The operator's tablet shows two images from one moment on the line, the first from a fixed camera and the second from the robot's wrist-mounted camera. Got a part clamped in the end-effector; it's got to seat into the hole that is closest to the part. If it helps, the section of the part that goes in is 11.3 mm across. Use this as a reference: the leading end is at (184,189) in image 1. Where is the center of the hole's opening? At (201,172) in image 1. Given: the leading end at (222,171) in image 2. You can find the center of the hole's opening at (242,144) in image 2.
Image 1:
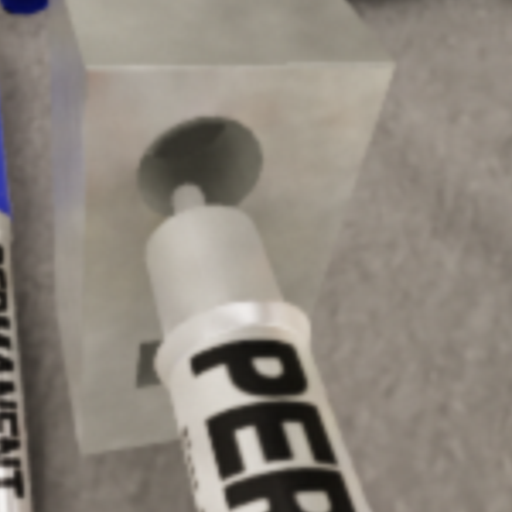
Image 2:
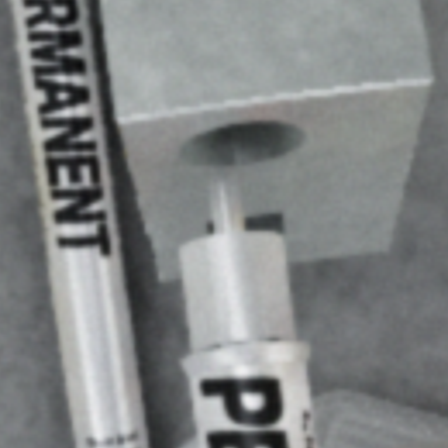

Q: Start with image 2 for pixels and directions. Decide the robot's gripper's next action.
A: Tilt the part's tail end 4 degrees towards the camera, pivoting on its leading end. Shift the part 2.6 mm right. Then guide it straight in.
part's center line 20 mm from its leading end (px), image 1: (230,341)
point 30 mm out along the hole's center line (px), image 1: (289,393)
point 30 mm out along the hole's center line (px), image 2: (280,401)
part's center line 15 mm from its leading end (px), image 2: (238,301)
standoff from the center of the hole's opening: 2.9 mm
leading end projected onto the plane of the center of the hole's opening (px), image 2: (218,147)
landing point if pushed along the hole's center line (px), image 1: (178,172)
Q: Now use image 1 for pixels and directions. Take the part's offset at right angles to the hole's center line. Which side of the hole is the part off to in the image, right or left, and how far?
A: Left, 2.3 mm
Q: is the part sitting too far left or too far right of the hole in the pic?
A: too far left
